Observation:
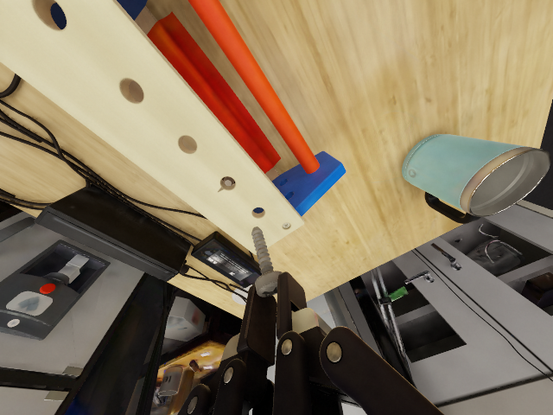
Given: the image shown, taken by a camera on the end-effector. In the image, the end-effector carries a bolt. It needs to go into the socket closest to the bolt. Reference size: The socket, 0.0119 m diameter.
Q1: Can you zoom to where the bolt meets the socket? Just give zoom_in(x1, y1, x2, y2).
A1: zoom_in(200, 160, 300, 260)
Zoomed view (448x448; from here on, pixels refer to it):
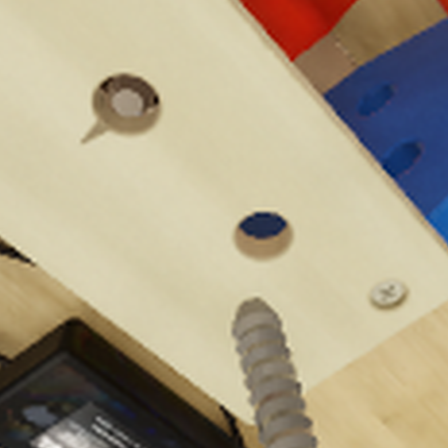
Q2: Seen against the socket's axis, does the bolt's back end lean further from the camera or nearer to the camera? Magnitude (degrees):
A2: 14° further
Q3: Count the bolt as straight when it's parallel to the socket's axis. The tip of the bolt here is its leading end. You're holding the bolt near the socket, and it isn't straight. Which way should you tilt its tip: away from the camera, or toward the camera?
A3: away
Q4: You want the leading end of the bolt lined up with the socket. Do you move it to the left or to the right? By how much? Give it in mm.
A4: 3.1 mm right
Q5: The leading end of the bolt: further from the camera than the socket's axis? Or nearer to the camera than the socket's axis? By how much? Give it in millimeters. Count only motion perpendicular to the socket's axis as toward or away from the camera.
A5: 3.2 mm nearer
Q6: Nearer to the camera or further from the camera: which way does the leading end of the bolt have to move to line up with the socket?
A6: further
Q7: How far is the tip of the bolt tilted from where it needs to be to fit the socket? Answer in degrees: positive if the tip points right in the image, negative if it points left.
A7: -11°
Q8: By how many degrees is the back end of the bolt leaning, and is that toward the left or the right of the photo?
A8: 11°, toward the right.
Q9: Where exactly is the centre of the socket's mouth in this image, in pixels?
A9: (263, 237)
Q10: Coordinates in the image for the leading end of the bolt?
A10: (251, 307)
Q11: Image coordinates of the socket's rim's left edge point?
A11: (235, 238)
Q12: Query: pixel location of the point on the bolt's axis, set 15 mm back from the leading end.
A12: (270, 376)
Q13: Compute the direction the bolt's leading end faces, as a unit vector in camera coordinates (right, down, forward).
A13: [-0.30, -0.69, 0.66]
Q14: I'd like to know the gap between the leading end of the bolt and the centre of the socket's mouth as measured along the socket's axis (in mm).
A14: 27.9
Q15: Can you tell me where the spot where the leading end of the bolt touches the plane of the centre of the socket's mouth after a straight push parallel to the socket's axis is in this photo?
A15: (248, 225)
